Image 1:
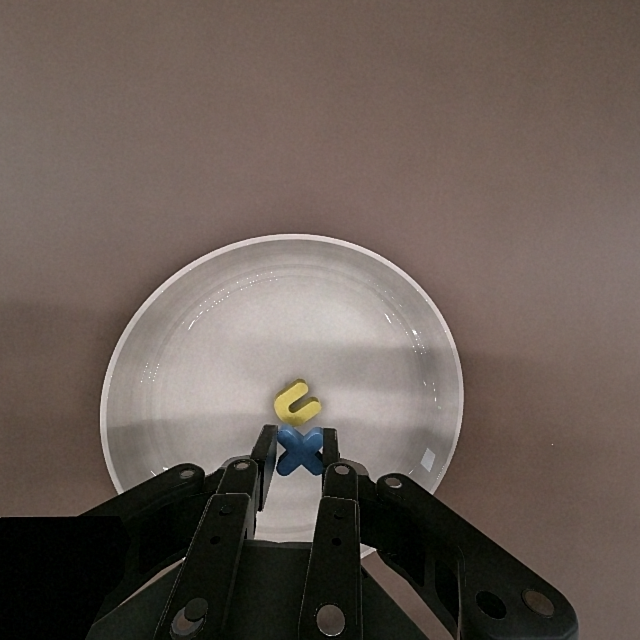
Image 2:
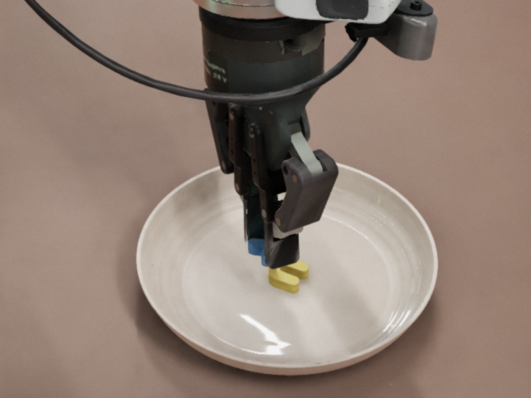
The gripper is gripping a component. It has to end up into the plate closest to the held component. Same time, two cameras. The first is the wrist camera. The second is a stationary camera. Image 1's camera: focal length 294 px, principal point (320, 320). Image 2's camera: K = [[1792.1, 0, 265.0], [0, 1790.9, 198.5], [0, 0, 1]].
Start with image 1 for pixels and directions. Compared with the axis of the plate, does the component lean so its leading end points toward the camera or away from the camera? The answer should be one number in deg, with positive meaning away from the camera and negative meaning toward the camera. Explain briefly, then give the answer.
Leading end at (302, 446)
10 mm back along its center line: (300, 456)
If it were straight, that would be at (303, 456)
The difference has a component of 1.1 px toward the camera
At about 1.86 px/mm, that's 1.1 / 1.86 = 0.6 mm
Its back end leans asin(0.6 / 10) = 3° that way, so its leading end points away from the camera
=> 3
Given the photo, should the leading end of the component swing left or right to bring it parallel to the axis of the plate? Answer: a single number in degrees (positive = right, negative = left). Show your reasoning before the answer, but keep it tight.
Leading end at (302, 446)
10 mm back along its center line: (300, 456)
If it were straight, that would be at (303, 456)
The difference has a component of 3.4 px left
At about 2.03 px/mm, that's 3.4 / 2.03 = 1.7 mm
Its back end leans asin(1.7 / 10) = 10° that way, so its leading end points right
=> -10
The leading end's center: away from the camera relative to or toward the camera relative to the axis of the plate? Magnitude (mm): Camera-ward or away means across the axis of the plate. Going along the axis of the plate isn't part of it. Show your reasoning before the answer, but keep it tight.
Image 1: leading end at (302, 446), plate at (300, 417)
Image 2: leading end at (271, 254), plate at (287, 255)
Let g be the gap along the axis, d the offset away from image 1's camera, and s the offset to the right in image 1
s ≈ -2.0 mm
In image 1 it looks 14.1 mm out along the axis: 0.43 g + 0.9 d + 0.01 s = 14.1
In image 2 it looks 0.8 mm out along the axis: 0.72 g - 0.46 d - 0.52 s = 0.8
Solving: g = 7.4 mm, d = 12.1 mm
=> 12.1 mm away
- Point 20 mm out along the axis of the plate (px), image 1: (304, 435)
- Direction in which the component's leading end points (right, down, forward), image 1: [0.02, -0.08, 1.00]
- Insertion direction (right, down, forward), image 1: [-0.16, -0.11, 0.98]
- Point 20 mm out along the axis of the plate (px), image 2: (287, 233)
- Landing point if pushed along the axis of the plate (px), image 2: (271, 262)
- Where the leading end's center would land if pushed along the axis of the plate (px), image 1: (300, 438)
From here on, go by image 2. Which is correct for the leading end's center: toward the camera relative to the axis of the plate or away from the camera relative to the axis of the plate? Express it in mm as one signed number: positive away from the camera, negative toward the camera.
-6.6
